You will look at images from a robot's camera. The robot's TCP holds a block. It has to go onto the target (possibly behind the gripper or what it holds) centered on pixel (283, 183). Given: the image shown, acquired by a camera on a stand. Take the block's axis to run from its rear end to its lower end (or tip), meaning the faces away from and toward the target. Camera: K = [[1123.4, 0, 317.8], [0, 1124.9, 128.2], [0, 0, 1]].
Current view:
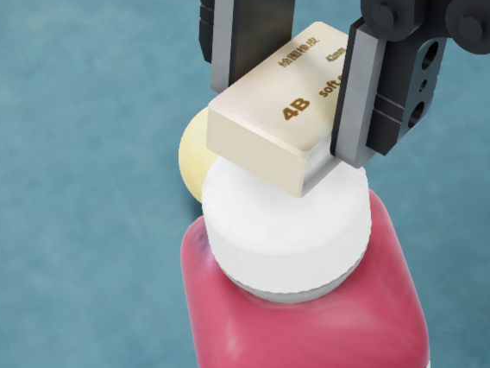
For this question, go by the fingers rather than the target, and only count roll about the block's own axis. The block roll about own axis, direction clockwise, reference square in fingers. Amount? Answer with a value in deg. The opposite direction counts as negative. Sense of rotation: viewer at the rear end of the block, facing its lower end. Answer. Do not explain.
0
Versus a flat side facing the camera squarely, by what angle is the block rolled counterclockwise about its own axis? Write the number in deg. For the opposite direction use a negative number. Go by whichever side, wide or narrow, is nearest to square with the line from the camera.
-30
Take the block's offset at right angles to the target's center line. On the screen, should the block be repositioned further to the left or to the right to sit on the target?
It should be repositioned further to the left.
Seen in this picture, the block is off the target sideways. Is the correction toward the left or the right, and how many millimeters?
Toward the left, 7.1 mm
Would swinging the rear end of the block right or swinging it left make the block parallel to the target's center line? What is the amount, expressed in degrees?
Left, 11°
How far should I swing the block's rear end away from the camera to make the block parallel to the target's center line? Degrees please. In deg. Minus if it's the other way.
-4
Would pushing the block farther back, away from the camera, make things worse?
Yes
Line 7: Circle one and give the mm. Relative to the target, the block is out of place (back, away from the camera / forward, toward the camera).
Back, away from the camera, 7.5 mm
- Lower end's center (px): [306, 125]
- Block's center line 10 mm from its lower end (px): [310, 92]
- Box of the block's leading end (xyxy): [202, 59, 402, 201]
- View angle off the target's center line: 41°
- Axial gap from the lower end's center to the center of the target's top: 11.0 mm
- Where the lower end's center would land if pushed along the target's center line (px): [309, 156]
